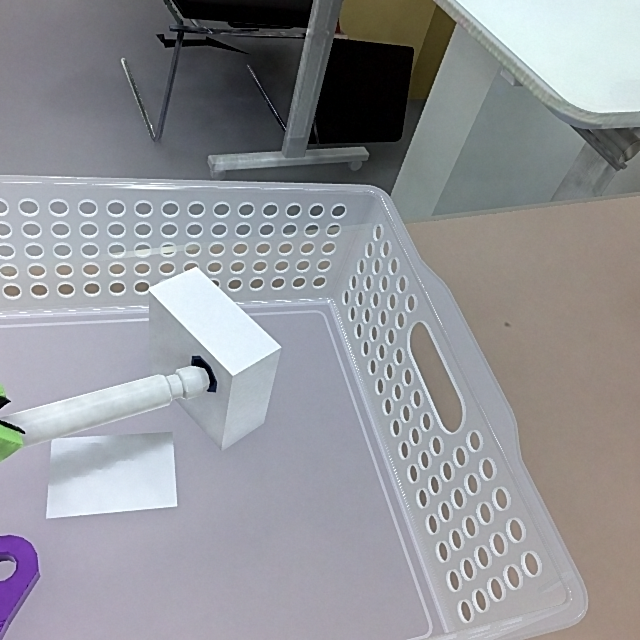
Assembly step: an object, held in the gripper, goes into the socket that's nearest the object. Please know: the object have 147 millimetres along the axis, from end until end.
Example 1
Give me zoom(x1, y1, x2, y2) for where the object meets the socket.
zoom(110, 320, 250, 460)
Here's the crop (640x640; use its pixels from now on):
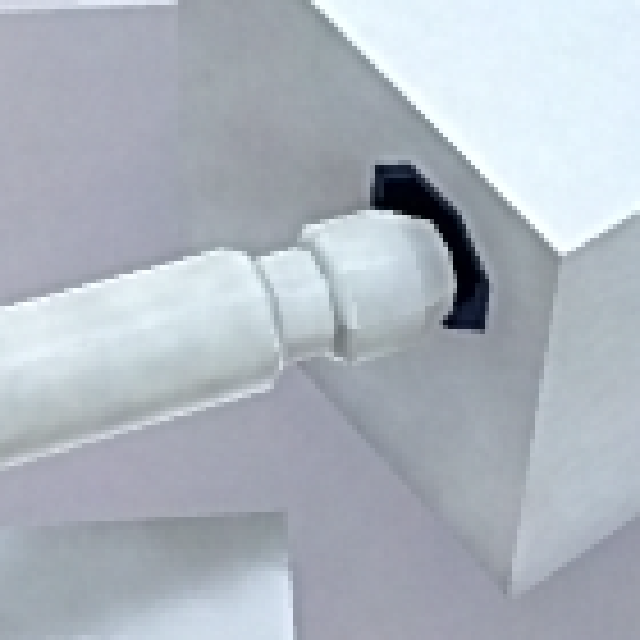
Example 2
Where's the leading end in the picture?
[436, 264]
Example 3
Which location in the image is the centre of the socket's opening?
[429, 247]
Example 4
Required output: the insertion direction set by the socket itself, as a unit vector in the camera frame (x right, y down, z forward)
[0.70, -0.41, 0.58]
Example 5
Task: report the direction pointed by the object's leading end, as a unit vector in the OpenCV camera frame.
[0.83, -0.21, 0.52]
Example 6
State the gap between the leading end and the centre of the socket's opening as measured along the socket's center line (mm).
1.8
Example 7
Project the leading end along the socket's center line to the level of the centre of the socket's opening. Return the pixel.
[452, 255]
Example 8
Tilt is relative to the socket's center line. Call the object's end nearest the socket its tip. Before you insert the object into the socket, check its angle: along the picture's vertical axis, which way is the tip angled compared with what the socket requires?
Down
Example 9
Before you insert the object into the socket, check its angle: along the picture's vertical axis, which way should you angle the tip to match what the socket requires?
Up
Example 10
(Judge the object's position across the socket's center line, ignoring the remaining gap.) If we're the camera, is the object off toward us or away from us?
toward us
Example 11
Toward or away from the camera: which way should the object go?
Away from the camera
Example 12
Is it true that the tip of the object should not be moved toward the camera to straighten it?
Yes
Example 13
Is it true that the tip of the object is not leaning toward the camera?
No
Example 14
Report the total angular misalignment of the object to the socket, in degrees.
14
